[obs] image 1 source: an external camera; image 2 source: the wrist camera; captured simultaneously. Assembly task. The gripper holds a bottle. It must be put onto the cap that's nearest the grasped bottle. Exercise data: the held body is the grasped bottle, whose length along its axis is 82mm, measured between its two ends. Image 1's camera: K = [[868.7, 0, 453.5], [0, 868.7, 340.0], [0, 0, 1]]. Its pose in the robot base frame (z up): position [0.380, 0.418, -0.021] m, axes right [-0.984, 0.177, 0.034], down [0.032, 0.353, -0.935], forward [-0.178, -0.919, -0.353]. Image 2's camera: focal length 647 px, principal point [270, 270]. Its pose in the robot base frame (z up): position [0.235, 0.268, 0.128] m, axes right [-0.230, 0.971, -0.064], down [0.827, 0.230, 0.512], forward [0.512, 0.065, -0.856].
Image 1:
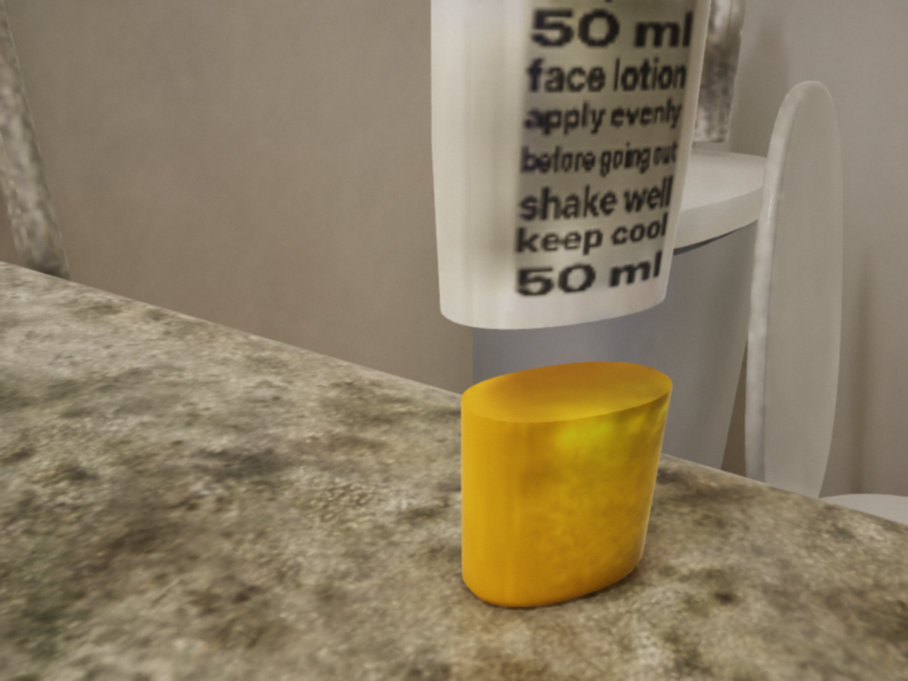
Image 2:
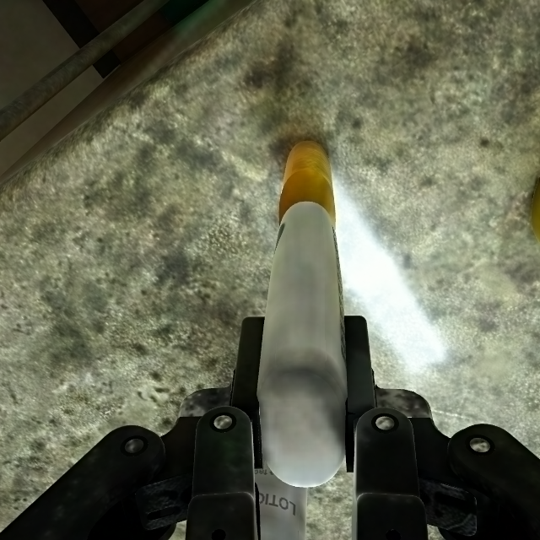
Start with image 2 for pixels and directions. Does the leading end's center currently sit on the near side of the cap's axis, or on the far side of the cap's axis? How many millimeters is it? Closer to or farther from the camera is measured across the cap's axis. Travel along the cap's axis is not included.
4.2 mm to the far side
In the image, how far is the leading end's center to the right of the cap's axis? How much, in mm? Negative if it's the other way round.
+0.4
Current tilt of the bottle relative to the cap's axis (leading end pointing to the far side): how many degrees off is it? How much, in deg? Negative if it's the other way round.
-1
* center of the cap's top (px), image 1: [570, 389]
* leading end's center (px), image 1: [556, 301]
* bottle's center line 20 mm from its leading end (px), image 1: [564, 174]
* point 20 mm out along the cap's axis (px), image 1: [580, 273]
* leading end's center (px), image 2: [307, 253]
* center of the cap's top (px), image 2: [307, 220]
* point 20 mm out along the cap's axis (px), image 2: [306, 247]
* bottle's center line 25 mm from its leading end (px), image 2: [306, 294]
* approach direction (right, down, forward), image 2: [0.06, -0.51, 0.86]
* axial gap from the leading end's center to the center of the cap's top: 15.9 mm
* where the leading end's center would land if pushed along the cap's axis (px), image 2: [308, 231]
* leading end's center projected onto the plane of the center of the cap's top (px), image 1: [549, 393]
